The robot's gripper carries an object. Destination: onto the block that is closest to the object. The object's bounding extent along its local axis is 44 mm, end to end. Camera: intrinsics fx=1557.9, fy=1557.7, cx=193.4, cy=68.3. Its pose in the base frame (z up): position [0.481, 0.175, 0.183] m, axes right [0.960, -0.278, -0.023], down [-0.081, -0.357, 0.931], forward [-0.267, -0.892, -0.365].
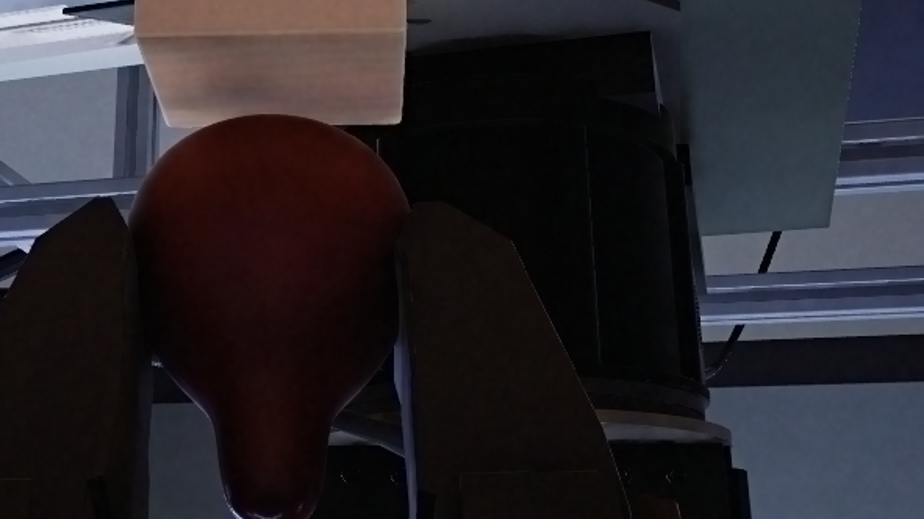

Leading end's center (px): (269, 172)
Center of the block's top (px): (275, 84)
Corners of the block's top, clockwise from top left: (130, 36), (408, 31), (403, 126), (164, 129)
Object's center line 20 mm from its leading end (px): (270, 319)
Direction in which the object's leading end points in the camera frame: [0.03, -0.74, 0.67]
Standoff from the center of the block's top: 9.6 mm
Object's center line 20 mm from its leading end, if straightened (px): (268, 345)
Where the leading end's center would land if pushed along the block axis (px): (269, 94)
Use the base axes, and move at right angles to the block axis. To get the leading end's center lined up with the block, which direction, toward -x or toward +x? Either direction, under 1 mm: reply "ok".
+x
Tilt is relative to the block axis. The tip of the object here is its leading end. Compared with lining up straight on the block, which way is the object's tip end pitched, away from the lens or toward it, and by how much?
Away from the lens, 20.9°
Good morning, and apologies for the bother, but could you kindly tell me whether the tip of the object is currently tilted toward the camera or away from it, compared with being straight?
Away
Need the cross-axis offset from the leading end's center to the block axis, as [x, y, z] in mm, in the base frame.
[1.5, 3.1, 0.0]
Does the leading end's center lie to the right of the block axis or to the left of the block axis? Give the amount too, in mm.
0.7 mm left
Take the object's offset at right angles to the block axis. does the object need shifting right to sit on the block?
yes
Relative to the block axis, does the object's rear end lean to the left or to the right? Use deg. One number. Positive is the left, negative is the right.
-0.7
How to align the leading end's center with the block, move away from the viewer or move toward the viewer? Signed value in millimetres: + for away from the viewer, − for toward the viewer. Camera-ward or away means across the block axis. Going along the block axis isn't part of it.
-3.4
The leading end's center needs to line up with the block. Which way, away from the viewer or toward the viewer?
Toward
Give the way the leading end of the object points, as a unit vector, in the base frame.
[-0.10, -0.34, -0.93]
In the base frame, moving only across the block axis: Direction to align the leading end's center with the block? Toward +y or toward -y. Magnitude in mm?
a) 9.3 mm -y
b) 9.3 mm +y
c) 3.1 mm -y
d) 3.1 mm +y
d
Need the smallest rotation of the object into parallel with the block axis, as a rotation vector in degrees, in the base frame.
[20, -6, 0]
